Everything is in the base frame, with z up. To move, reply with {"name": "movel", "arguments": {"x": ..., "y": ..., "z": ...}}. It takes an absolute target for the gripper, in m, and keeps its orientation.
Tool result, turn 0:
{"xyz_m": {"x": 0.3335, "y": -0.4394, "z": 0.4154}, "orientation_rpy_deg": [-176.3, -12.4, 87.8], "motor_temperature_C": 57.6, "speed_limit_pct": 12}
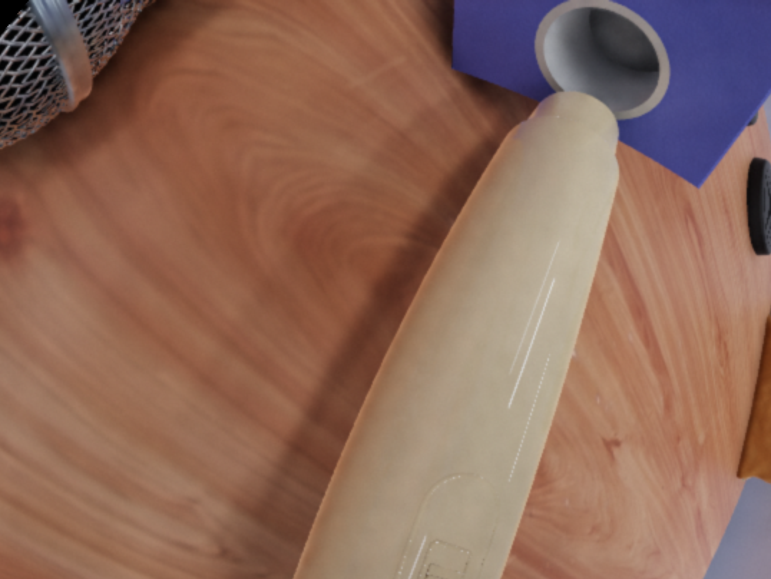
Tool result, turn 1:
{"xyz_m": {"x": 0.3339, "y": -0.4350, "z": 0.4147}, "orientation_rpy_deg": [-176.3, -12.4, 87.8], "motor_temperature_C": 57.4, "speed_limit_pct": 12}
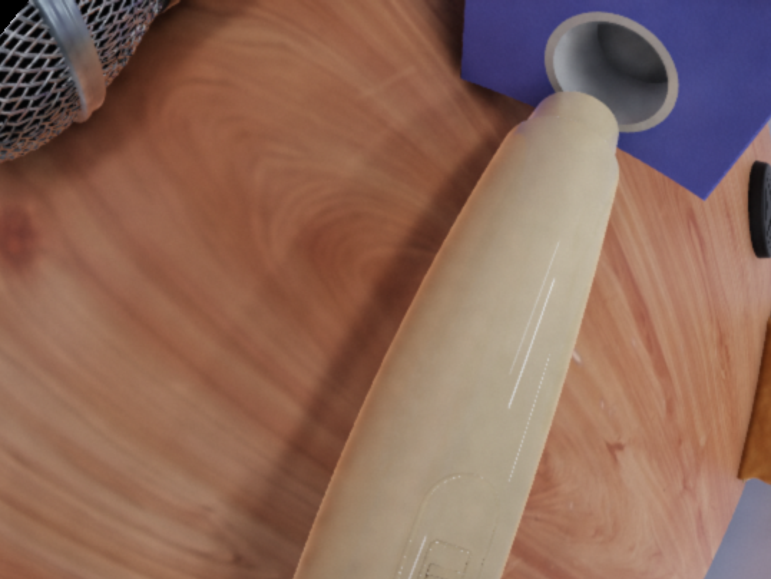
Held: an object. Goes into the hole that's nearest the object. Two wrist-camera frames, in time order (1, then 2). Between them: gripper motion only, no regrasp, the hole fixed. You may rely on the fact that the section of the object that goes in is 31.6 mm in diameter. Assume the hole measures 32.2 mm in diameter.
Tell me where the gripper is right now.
{"x": 0.3339, "y": -0.4350, "z": 0.4147}
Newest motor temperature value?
57.4 C
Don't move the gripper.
{"name": "movel", "arguments": {"x": 0.3339, "y": -0.4350, "z": 0.4147}}
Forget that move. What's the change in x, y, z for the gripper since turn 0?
{"x": 0.0004, "y": 0.0044, "z": -0.0007}
